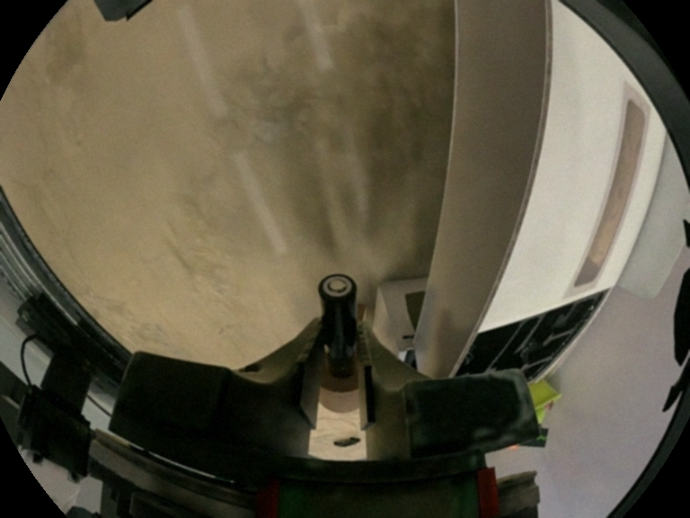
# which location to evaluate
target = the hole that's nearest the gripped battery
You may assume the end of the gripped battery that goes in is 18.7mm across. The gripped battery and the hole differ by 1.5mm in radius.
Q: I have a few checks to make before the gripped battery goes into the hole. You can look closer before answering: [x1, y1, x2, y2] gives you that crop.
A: [280, 290, 390, 400]
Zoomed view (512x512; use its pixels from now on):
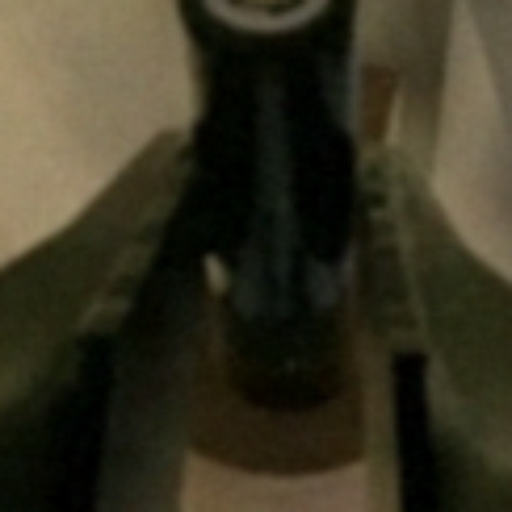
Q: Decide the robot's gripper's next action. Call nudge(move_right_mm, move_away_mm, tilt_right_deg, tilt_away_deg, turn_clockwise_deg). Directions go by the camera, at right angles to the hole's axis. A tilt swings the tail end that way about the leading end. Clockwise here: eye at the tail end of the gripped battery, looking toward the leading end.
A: nudge(0.3, -0.6, 1, 0, 0)
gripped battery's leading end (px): (284, 320)
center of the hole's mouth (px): (286, 345)
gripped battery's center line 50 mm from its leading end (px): (273, 84)
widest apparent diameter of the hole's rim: 152 px
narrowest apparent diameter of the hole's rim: 129 px
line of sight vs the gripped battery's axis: 31 deg
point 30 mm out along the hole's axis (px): (284, 227)
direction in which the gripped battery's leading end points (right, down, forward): [0.01, 0.79, 0.61]
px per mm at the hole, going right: 7.1
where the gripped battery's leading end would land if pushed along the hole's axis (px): (284, 342)
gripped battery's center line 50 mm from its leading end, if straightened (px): (279, 84)
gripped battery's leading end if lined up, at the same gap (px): (286, 324)
